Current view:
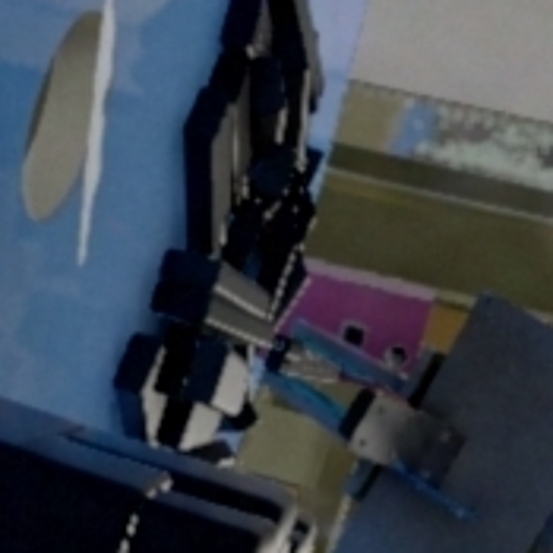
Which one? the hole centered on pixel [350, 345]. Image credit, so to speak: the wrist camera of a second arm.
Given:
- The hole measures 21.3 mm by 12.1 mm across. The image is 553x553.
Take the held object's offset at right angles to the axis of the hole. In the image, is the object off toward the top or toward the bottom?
Bottom

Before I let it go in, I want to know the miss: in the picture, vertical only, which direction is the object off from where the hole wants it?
Down

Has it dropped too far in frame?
Yes

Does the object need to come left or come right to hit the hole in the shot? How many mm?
Right, 8.9 mm

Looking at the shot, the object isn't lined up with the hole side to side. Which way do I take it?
Right

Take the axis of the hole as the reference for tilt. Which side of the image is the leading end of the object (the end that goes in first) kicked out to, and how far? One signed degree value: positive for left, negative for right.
-14°

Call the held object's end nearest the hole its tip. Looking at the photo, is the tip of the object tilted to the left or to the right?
To the right.

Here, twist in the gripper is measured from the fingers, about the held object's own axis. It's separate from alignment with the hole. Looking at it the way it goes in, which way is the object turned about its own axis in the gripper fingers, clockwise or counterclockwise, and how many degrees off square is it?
10° counterclockwise

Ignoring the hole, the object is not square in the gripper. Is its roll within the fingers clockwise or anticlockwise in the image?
Anticlockwise

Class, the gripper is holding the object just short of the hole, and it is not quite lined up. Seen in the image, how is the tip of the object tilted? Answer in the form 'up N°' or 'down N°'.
down 16°
